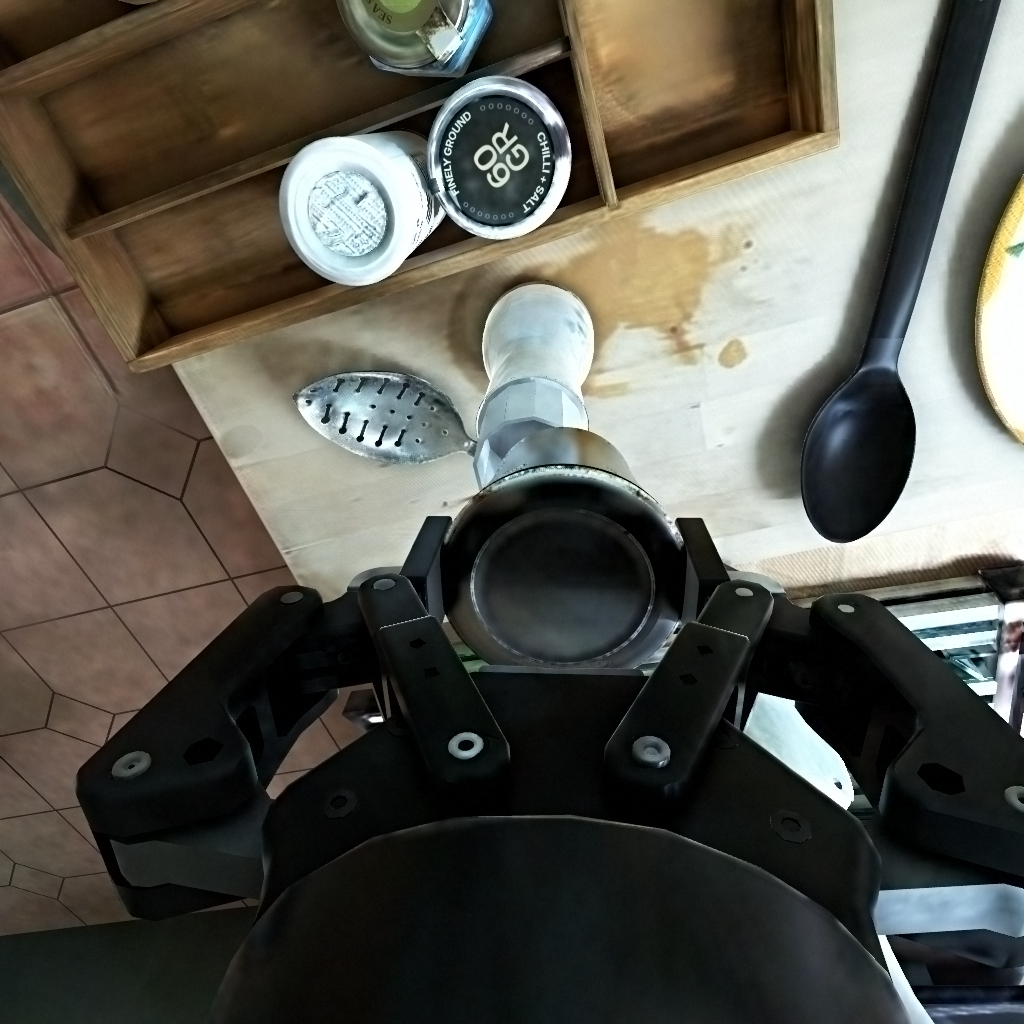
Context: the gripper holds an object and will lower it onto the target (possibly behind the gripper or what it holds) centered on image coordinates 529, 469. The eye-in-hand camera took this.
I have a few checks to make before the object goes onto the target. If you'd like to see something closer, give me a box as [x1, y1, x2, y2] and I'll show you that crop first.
[380, 340, 770, 730]
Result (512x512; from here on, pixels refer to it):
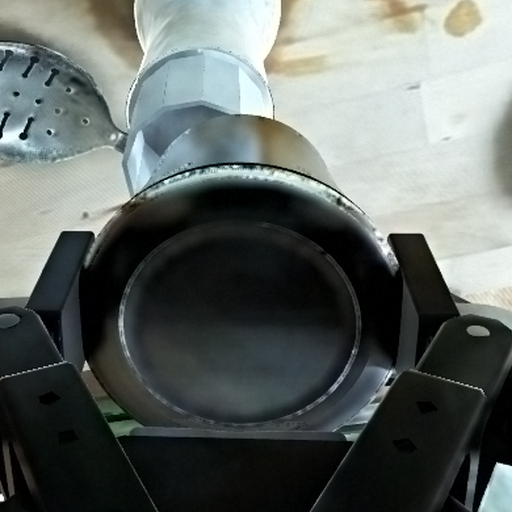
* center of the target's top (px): [196, 169]
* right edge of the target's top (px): [270, 170]
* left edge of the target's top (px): [122, 168]
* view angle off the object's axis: 23°
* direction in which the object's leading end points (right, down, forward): [0.08, -0.42, 0.90]
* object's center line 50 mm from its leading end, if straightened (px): [244, 321]
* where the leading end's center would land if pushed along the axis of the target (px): [239, 164]
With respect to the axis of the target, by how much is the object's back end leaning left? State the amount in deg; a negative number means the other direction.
1
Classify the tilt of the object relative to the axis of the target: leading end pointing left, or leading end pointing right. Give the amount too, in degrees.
right, 1°
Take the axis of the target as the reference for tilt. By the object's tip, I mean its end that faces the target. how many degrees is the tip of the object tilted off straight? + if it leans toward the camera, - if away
-6°
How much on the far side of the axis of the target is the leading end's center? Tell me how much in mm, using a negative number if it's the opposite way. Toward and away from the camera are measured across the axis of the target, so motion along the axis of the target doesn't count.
-2
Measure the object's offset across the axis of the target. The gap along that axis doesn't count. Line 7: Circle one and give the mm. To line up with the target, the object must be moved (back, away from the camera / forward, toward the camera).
Back, away from the camera, 2 mm
